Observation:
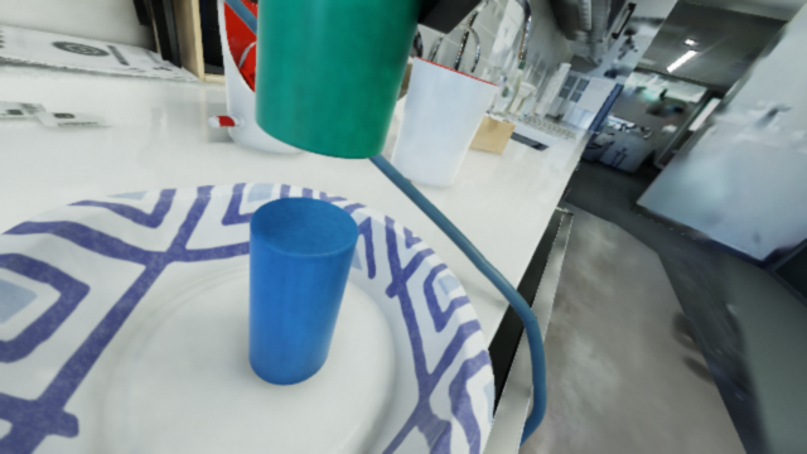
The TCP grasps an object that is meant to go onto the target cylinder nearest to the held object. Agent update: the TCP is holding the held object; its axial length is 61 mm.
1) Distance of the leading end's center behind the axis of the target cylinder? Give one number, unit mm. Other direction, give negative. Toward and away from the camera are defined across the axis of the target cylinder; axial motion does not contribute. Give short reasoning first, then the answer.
Leading end at (323, 134), target cylinder at (308, 221)
Gap along the axis ≈ 26.0 mm
Pushed straight on, it lands at (310, 226)
Its miss has a component of 5.1 px toward the viewer
Scale that way ≈ 2.0 px/mm
Offset = 5.1 / 2.0 = 2.6 mm
Final answer: -2.6

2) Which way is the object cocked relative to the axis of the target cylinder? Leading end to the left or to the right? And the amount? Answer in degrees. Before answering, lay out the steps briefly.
Leading end at (323, 134)
20 mm back along its center line: (339, 34)
If it were straight, that would be at (337, 33)
The difference has a component of 1.6 px to the right
At about 5.49 px/mm, that's 1.6 / 5.49 = 0.3 mm
Its tail end leans asin(0.3 / 20) = 1° that way, so its leading end points to the left
Final answer: left, 1°

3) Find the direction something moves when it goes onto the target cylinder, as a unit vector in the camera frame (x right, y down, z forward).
[-0.28, 0.82, 0.50]

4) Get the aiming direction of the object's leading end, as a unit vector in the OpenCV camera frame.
[-0.30, 0.82, 0.50]
